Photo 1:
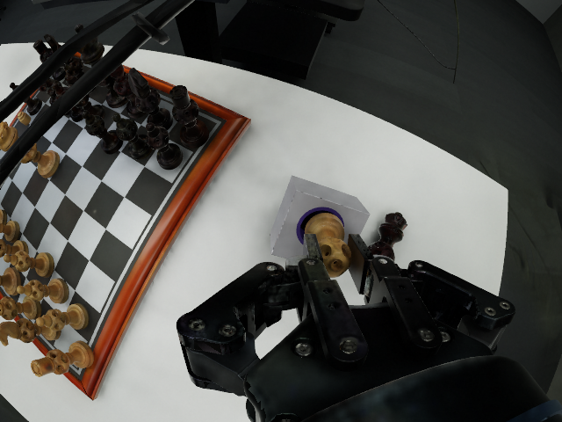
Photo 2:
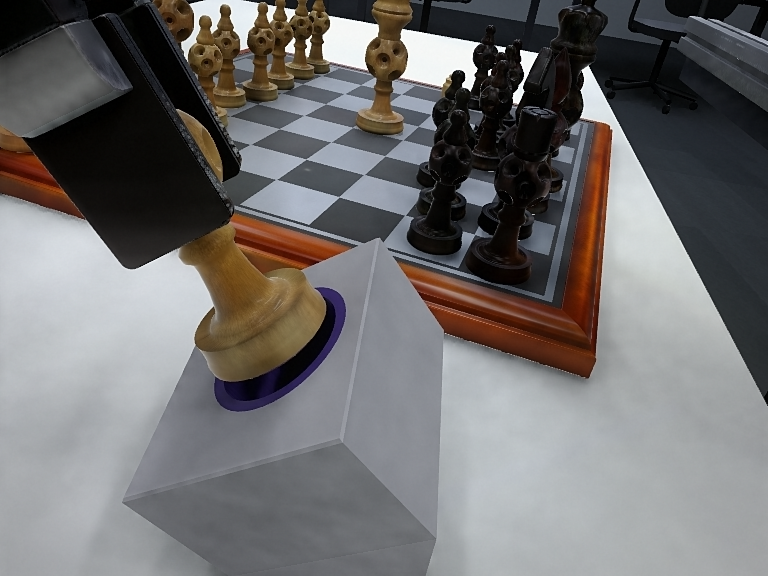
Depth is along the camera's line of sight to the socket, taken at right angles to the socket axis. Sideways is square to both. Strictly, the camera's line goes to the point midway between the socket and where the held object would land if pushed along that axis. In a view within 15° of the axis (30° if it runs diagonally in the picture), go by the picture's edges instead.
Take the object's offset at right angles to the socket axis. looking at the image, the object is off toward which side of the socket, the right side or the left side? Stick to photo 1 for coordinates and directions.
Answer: the right side

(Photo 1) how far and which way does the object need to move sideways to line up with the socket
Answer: 2.1 mm left

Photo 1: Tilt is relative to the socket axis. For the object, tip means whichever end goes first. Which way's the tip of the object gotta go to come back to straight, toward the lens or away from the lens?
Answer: Toward

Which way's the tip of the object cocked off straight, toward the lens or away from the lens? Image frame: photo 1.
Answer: Away

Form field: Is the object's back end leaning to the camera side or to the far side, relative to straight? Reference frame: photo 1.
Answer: The back end leans 7° to the camera side.
